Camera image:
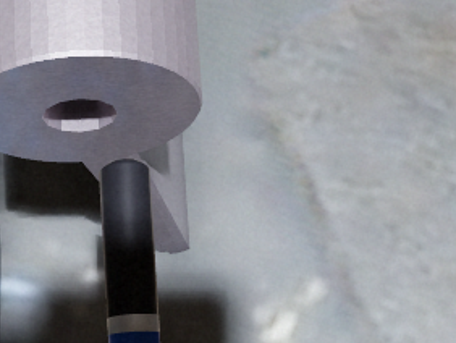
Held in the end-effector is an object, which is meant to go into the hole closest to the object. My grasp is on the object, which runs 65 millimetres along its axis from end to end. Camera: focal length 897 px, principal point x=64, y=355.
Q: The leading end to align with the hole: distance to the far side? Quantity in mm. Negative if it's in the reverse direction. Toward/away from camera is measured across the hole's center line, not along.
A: -3.4
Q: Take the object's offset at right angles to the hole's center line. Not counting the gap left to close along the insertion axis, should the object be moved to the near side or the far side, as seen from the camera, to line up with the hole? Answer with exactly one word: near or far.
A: near
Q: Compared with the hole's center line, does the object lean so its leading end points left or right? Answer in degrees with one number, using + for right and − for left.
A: 0
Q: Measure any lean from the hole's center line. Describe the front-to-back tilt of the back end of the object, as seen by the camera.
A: Leaning away from the camera
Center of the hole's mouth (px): x=79, y=116
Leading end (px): x=123, y=160
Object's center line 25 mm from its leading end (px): x=133, y=327
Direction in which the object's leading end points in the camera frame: [-0.05, -1.00, 0.08]
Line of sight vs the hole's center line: 65 degrees
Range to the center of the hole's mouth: 13.6 cm
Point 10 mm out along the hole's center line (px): x=82, y=180
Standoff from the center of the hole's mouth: 5.9 mm
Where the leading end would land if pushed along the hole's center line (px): x=121, y=123
